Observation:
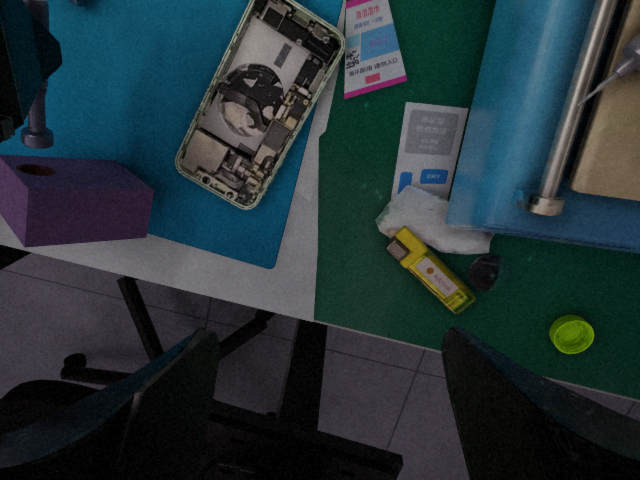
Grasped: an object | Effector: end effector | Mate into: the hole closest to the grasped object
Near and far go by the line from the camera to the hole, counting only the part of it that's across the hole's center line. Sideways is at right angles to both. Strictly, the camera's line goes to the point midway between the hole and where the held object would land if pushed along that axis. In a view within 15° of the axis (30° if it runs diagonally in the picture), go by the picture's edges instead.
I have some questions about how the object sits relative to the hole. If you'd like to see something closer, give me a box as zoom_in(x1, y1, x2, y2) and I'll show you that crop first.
zoom_in(0, 50, 130, 180)
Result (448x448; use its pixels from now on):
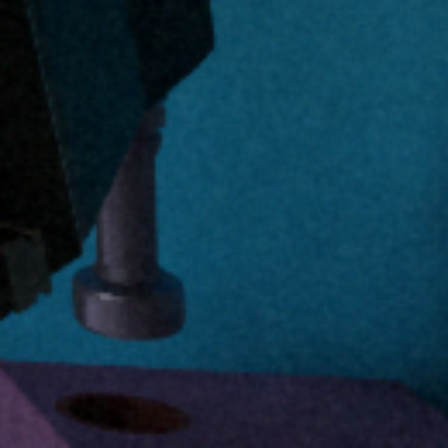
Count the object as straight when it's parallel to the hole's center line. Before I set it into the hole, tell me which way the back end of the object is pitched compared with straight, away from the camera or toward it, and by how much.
Toward the camera by 7°
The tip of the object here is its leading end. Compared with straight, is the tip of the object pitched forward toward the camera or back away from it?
The tip is pitched back away from the camera.
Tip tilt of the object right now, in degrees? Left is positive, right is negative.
-5°
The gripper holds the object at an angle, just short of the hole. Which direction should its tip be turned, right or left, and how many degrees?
Left, 5 degrees
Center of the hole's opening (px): (124,413)
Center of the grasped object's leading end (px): (130,322)
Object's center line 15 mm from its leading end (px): (127,243)
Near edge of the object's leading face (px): (130,342)
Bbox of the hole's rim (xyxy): [67, 396, 180, 430]
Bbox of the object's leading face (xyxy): [74, 303, 185, 342]
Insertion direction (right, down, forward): [-0.28, 0.89, 0.35]
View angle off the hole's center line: 71°
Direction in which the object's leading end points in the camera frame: [-0.26, 0.83, 0.49]
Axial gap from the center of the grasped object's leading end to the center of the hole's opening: 17.4 mm
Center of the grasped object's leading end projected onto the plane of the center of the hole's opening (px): (124,413)
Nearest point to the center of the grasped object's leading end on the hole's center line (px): (131,322)
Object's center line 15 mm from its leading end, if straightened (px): (136,241)
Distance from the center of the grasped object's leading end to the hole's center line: 0.3 mm
